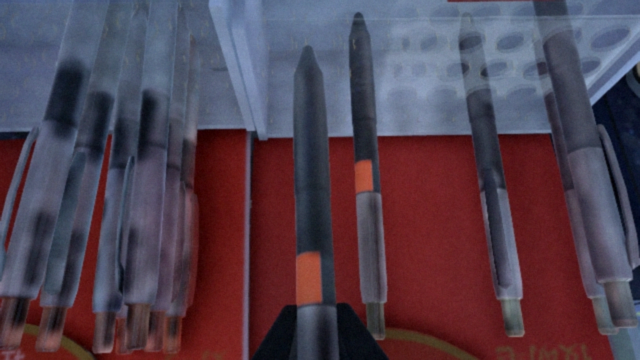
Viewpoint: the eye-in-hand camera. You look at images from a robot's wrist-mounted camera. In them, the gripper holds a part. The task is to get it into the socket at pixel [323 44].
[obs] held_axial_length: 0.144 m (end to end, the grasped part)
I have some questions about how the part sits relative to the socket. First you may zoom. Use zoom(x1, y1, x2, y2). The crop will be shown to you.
zoom(250, 10, 390, 150)
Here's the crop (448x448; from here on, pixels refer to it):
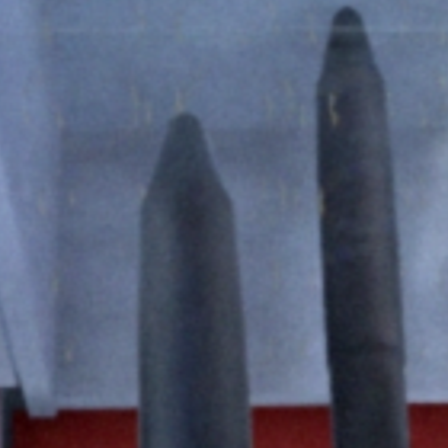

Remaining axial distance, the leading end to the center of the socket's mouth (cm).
0.34 cm

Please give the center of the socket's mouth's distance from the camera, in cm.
16.7 cm

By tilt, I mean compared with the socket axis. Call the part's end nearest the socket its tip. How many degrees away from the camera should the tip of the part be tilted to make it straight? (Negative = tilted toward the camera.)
-5°

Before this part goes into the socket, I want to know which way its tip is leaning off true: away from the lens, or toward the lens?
Away from the lens

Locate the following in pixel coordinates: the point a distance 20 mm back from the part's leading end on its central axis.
(189, 262)

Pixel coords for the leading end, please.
(184, 120)

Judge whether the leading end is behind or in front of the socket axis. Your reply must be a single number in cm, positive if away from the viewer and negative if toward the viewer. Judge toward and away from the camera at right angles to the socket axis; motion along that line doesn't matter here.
-0.28

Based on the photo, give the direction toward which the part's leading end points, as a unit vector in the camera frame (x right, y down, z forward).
[-0.04, -0.87, 0.49]

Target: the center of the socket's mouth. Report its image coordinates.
(234, 111)

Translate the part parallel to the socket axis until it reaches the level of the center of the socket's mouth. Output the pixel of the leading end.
(183, 95)
